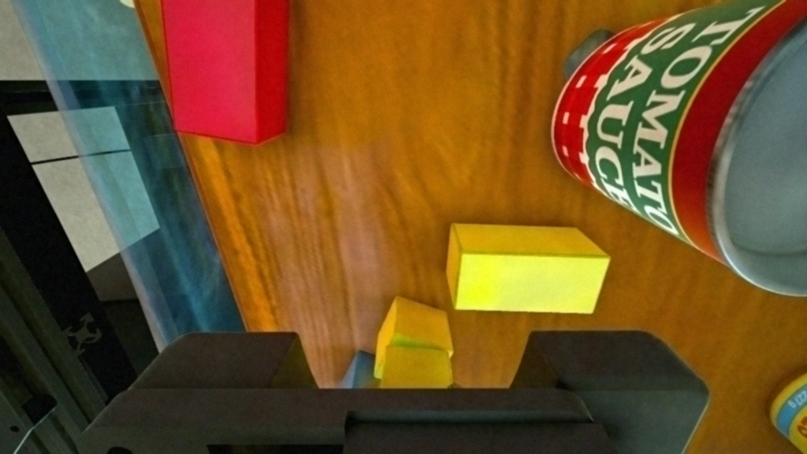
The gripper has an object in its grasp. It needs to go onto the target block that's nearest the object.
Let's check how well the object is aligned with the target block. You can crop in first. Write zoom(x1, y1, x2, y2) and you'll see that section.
zoom(350, 310, 480, 440)
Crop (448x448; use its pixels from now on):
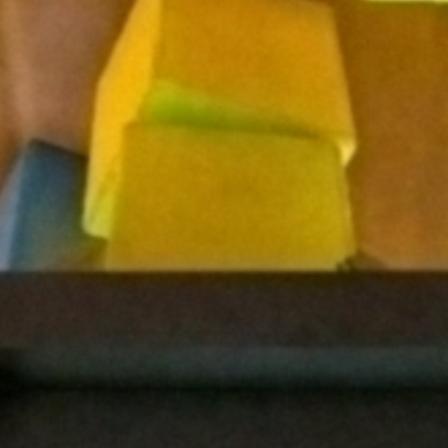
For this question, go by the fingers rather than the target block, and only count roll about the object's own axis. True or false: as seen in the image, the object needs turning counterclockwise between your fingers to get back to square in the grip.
True
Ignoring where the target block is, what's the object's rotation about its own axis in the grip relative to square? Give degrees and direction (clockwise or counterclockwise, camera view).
8° clockwise
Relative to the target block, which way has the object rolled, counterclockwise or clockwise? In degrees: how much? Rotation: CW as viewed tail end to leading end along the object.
15° counterclockwise
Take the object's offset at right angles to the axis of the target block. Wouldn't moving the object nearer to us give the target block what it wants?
Yes
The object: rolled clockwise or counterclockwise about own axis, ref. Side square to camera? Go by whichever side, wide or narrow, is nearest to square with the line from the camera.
clockwise
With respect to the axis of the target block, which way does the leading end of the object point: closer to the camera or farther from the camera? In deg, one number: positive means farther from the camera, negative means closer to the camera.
-1
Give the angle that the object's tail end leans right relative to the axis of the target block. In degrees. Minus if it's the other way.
-1
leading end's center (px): (219, 211)
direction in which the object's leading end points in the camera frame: [0.02, -0.42, 0.91]
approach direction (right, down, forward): [0.01, -0.40, 0.92]
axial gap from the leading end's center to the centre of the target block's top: 1 mm
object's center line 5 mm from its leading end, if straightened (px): (219, 241)
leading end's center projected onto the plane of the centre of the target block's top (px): (218, 205)
